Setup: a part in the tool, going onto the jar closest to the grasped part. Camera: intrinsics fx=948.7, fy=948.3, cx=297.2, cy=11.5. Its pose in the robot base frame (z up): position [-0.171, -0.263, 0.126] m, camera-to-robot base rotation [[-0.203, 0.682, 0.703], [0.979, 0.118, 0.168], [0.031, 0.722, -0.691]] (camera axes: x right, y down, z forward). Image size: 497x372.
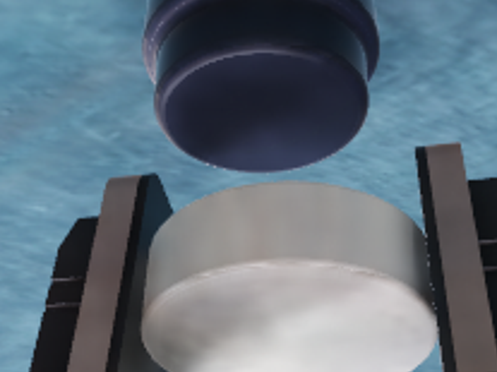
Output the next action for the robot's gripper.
Move the part 4 mm left and 3 mm to the near side. Then slide it straight on.
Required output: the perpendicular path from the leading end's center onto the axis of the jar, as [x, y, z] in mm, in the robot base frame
[-1.9, -4.3, 0.0]
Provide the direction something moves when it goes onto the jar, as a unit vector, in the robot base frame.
[0.00, 0.00, -1.00]
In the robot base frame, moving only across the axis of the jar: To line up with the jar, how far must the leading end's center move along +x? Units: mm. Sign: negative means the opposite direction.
-2
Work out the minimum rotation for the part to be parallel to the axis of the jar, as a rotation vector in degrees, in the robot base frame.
[-2, 1, 0]
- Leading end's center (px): (289, 259)
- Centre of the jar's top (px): (261, 116)
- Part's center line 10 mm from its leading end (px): (289, 324)
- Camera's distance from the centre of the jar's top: 15.2 cm
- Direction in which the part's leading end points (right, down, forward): [-0.01, -0.71, 0.71]
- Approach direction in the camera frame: [-0.03, -0.72, 0.69]
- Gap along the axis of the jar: 24 mm
